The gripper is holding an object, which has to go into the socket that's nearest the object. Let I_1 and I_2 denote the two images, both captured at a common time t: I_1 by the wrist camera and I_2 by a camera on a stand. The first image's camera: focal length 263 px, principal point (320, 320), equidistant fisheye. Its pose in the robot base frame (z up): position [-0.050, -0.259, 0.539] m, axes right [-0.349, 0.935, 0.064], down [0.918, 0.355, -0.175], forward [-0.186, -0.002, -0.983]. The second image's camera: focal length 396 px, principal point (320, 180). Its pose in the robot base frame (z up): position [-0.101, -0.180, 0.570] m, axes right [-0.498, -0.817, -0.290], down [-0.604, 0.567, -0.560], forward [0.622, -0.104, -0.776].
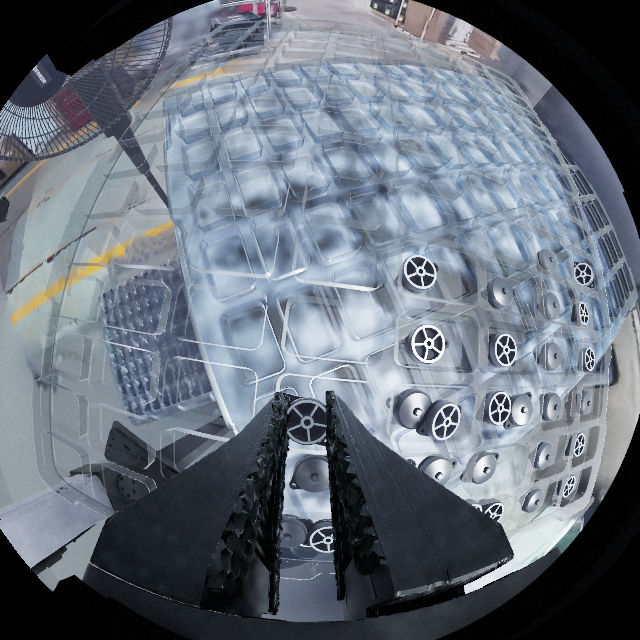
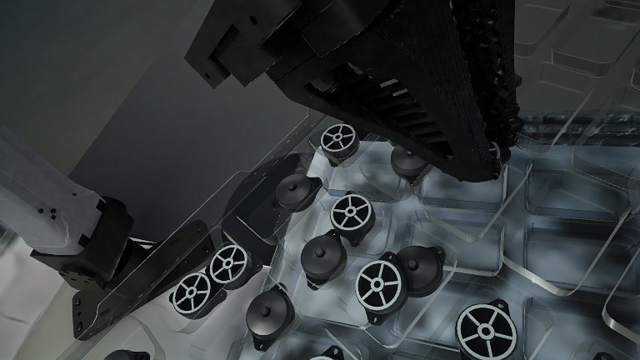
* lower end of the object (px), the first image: (307, 419)
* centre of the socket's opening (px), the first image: (325, 409)
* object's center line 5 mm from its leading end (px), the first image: (307, 421)
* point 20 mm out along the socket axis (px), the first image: (330, 418)
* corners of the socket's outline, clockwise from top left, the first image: (276, 371), (378, 381), (371, 442), (270, 434)
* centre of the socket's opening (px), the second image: (475, 181)
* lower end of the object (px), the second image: (474, 162)
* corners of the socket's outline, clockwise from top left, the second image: (475, 132), (538, 158), (476, 239), (414, 203)
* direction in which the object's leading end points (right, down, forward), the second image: [0.26, 0.55, 0.79]
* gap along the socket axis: 1 mm
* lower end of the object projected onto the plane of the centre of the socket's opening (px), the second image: (474, 164)
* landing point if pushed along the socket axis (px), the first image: (307, 419)

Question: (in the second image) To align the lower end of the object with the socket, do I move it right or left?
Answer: right

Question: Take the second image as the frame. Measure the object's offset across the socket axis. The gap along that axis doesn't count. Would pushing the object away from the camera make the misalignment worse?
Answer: Yes

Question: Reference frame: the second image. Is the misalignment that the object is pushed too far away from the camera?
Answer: Yes
